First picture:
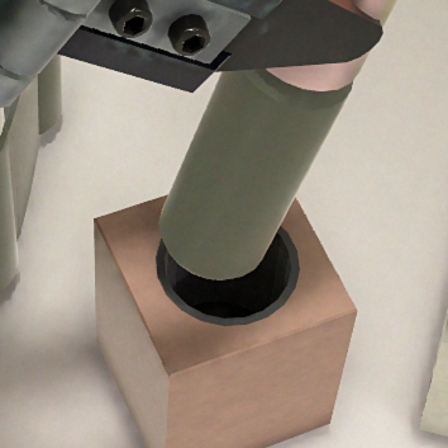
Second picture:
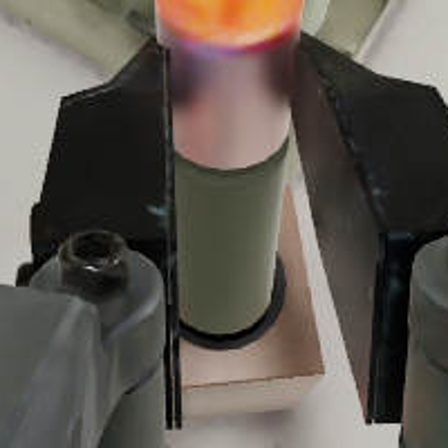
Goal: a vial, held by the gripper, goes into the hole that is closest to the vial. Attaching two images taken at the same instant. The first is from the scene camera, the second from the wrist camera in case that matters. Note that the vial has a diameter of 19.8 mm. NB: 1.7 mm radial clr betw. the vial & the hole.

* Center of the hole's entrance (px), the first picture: (227, 263)
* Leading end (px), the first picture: (209, 240)
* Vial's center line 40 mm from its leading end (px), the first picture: (281, 90)
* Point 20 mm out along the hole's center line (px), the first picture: (234, 202)
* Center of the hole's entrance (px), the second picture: (218, 280)
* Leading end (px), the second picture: (218, 289)
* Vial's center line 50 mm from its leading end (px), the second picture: (224, 119)
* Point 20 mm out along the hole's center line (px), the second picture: (225, 251)
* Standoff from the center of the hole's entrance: 0.0083 m
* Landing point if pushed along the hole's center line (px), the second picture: (215, 299)
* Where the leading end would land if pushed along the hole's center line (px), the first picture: (207, 265)
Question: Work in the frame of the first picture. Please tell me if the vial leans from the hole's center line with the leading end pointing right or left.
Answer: Left
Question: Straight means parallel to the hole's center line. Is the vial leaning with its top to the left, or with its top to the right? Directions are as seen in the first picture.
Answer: Top to the right
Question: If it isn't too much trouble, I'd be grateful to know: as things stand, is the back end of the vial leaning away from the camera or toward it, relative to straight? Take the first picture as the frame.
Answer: Away
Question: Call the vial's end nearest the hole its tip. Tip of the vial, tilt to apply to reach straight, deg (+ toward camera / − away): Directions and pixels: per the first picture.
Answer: -7°
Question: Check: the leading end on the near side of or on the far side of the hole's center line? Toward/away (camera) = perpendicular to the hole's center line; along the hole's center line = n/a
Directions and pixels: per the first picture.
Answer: Near side
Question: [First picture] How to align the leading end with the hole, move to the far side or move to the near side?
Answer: Far side
